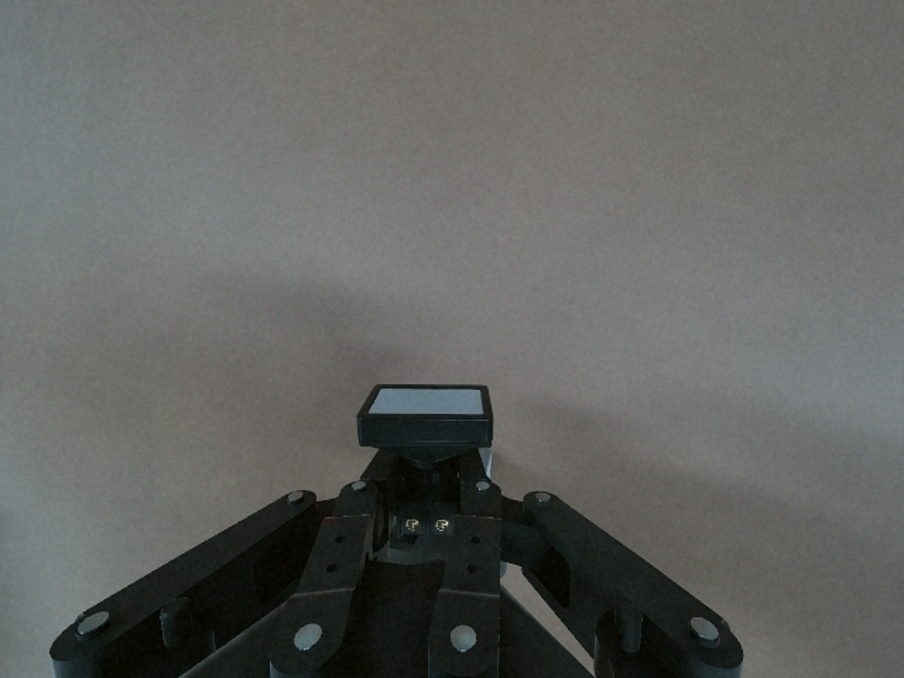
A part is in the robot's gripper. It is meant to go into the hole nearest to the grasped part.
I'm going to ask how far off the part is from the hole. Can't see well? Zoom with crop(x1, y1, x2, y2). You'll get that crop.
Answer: crop(270, 290, 540, 560)
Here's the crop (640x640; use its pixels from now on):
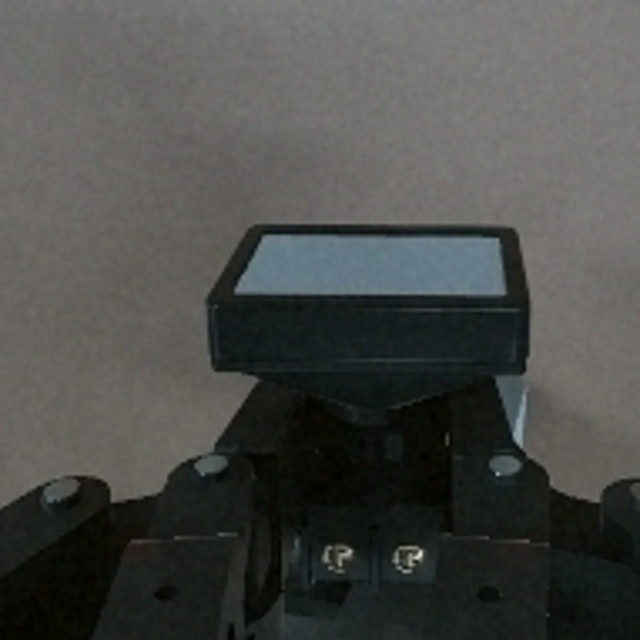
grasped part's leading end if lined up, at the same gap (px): [285, 535]
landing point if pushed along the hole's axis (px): [378, 574]
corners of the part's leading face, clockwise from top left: [320, 501], [451, 503], [450, 594], [301, 592]
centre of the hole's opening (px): [282, 564]
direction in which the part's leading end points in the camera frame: [0.00, 0.96, 0.26]

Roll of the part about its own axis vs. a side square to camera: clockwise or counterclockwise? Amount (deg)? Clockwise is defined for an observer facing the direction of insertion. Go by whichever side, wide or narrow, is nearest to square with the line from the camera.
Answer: clockwise, 6°
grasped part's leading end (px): [381, 544]
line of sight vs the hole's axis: 59°
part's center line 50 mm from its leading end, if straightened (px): [402, 286]

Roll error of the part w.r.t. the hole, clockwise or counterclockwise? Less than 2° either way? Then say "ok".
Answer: counterclockwise

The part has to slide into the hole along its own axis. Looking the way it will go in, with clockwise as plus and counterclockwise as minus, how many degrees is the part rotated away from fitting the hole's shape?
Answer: -11°

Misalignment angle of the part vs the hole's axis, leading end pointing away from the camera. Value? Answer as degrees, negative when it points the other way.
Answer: 12

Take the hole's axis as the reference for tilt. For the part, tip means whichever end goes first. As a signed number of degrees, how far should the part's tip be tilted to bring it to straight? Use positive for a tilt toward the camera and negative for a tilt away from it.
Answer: +12°

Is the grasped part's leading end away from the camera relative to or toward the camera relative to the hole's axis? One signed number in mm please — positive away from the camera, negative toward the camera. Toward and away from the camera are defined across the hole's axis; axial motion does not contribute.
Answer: -2.0
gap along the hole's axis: 5.7 mm

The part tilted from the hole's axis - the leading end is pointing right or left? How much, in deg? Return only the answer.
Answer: right, 6°

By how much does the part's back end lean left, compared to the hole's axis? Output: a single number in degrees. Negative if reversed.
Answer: 6
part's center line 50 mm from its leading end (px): [376, 307]
